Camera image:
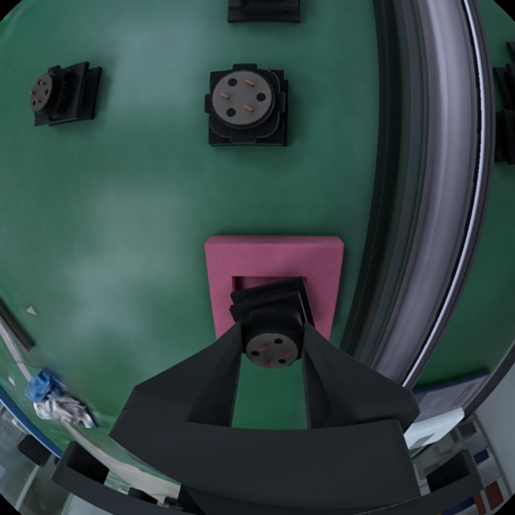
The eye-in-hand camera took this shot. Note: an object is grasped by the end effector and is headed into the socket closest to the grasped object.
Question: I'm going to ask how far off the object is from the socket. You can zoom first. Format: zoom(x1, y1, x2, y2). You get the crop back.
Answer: zoom(180, 230, 330, 380)
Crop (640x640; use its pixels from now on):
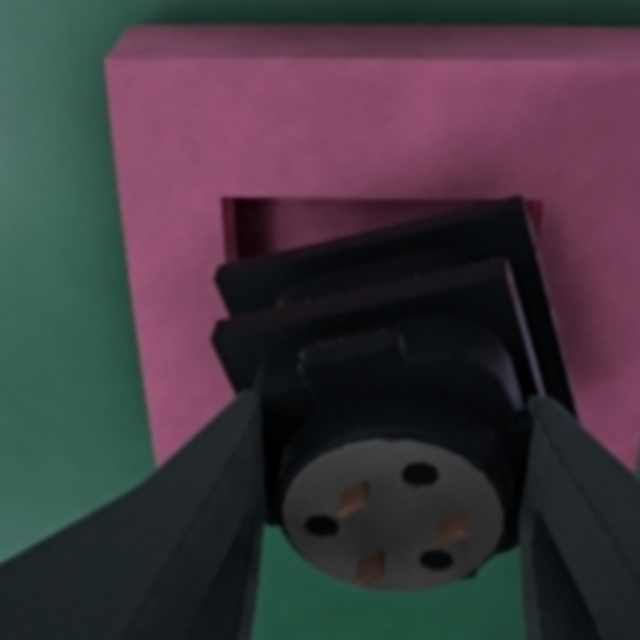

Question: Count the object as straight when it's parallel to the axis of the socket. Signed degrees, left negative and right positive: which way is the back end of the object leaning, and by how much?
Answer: -2°

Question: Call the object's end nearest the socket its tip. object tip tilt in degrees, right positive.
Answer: 2

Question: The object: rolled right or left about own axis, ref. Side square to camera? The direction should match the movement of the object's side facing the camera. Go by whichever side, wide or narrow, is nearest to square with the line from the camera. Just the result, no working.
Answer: left

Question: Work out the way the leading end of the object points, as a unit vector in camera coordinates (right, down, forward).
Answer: [0.10, -0.39, 0.91]

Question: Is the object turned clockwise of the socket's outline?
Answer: No.

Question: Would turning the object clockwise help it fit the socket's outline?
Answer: Yes.

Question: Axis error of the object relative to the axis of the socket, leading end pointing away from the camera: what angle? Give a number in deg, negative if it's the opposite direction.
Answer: -1

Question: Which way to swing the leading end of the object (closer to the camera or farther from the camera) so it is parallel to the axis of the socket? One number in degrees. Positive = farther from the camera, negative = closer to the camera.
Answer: 1

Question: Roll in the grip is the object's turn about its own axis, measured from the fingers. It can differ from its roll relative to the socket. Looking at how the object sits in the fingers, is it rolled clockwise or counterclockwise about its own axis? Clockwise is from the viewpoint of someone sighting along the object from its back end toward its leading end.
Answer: counterclockwise

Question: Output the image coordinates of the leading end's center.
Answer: (406, 347)

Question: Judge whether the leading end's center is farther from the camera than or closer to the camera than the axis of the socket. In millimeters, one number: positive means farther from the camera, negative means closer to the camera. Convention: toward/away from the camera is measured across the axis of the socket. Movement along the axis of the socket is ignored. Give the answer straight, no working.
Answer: -0.1

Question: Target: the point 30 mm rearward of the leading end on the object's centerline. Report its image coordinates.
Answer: (395, 490)

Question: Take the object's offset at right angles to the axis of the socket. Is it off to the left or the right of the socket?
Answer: right

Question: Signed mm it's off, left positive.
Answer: -3.8 mm

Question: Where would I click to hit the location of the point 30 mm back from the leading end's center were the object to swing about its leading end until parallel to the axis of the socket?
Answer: (405, 488)

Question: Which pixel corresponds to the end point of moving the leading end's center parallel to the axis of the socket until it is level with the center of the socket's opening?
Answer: (406, 324)
